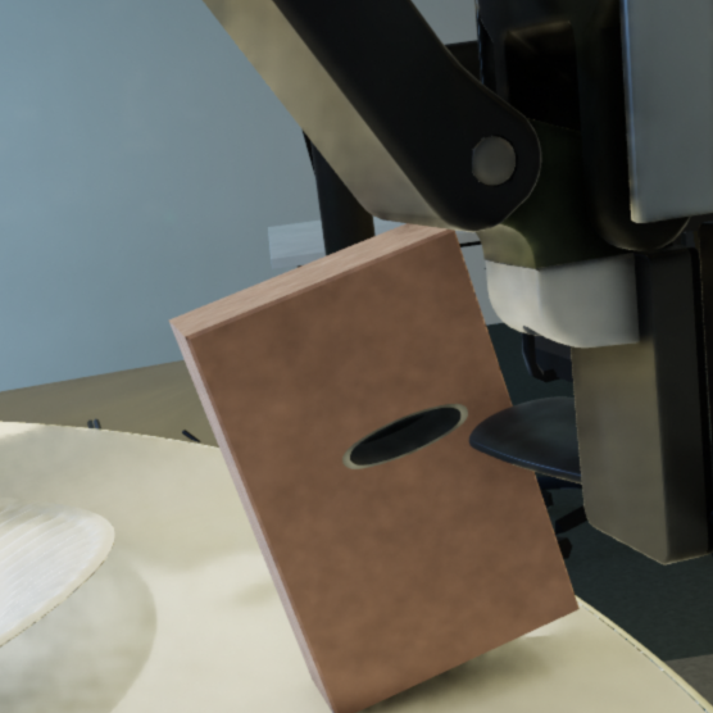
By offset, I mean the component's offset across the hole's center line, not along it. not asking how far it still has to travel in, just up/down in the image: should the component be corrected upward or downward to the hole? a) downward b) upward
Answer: a
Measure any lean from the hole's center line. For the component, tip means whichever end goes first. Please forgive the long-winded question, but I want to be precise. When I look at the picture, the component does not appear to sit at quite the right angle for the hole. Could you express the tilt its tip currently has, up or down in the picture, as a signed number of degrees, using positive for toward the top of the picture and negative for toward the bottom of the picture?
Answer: -5°
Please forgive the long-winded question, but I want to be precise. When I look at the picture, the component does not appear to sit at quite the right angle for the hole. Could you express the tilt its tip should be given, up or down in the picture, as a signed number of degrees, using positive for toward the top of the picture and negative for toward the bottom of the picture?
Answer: +5°
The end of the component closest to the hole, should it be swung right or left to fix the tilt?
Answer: It should be swung right.
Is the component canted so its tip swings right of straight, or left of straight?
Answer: Left
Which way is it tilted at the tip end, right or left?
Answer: left
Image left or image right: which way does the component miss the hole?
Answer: Image right
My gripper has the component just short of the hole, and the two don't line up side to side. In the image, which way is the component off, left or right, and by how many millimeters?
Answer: Right, 12 mm
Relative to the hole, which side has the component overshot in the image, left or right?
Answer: Right
